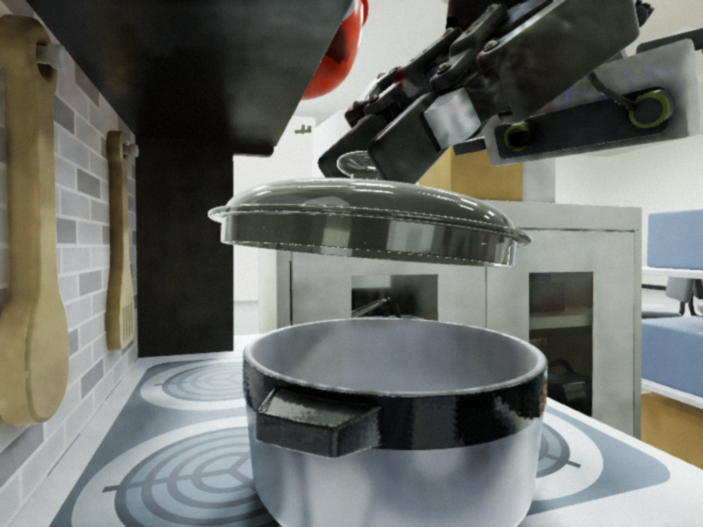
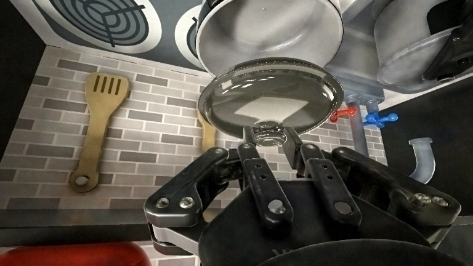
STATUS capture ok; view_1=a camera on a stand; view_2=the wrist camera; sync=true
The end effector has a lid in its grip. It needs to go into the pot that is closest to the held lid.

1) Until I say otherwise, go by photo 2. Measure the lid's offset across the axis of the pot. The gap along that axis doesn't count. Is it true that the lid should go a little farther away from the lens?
No

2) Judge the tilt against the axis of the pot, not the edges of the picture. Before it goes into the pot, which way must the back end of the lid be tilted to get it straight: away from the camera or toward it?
The back end must be tilted 5° away from the camera.
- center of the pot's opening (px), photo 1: (389, 342)
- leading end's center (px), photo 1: (365, 256)
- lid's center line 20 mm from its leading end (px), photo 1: (369, 207)
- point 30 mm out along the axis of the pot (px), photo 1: (390, 274)
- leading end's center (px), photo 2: (266, 102)
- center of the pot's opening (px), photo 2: (265, 55)
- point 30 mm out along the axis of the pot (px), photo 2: (266, 85)
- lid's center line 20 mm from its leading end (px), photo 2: (267, 121)
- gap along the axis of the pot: 38.3 mm
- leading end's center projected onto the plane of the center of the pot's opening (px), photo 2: (265, 66)
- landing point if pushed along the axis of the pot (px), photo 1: (365, 349)

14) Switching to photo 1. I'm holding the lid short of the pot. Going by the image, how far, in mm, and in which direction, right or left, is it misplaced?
10.5 mm, left

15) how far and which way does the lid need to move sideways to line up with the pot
10.5 mm right

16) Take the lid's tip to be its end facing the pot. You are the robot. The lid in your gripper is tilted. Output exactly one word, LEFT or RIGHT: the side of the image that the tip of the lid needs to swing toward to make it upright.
RIGHT
